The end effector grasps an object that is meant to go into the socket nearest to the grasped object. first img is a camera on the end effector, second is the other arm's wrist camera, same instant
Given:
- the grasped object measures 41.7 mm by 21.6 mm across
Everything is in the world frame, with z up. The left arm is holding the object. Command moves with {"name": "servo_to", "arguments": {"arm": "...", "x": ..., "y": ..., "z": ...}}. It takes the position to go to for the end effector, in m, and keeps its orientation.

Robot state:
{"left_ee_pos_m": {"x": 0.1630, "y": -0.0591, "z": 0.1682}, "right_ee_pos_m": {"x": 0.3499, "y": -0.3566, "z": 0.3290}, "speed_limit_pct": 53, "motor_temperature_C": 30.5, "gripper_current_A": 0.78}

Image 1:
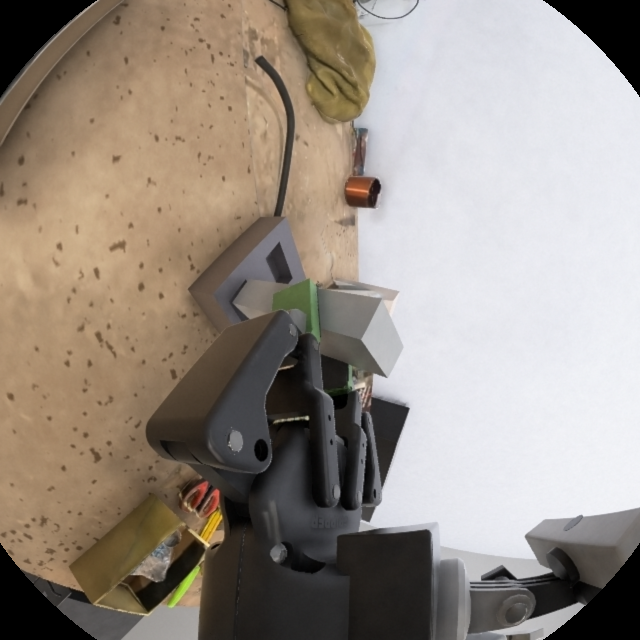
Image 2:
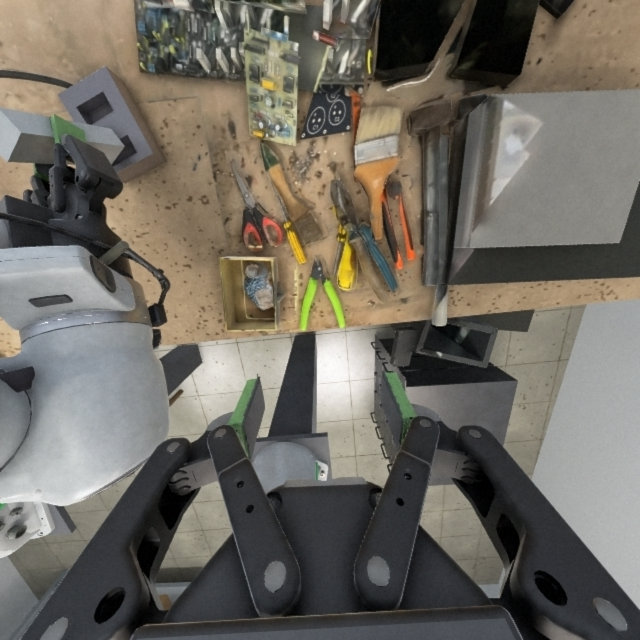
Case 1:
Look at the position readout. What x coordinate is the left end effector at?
0.1630 m
